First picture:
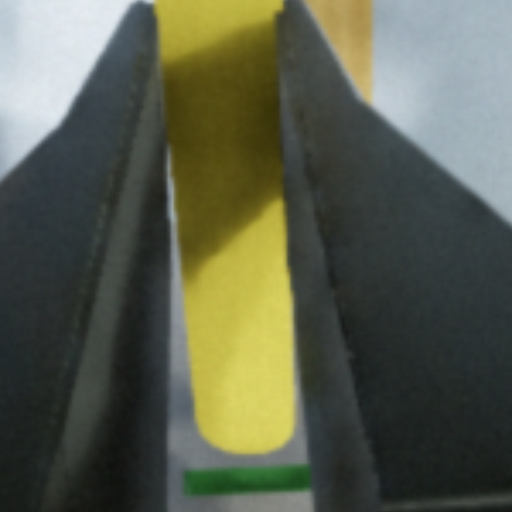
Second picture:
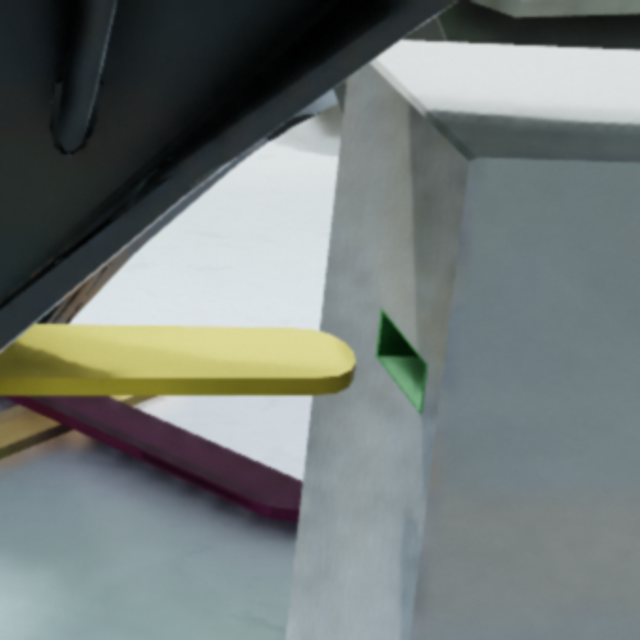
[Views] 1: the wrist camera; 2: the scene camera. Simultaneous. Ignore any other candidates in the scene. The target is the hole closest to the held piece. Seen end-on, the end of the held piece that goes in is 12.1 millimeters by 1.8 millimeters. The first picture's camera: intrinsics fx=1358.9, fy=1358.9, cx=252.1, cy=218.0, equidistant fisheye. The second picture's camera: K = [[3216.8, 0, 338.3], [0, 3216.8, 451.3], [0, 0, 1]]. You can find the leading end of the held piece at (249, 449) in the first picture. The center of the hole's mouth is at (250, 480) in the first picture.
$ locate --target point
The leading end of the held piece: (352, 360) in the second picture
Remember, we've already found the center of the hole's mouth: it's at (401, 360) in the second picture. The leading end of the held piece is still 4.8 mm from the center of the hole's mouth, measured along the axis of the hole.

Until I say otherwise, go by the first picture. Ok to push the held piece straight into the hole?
Not yet. Roll the held piece 4° anticlockwise, as seen from its rear end. Then slide it straight in.
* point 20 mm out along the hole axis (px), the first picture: (245, 346)
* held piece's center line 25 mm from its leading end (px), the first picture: (237, 273)
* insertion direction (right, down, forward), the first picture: [0.03, 0.88, 0.48]
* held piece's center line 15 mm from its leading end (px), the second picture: (199, 359)
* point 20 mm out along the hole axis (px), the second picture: (196, 357)
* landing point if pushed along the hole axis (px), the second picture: (400, 361)
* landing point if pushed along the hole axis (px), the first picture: (250, 479)

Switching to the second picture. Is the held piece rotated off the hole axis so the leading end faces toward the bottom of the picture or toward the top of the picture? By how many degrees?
0°

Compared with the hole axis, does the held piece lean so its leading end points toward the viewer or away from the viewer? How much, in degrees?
1° away

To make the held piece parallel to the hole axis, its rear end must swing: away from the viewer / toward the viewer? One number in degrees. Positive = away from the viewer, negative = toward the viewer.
1
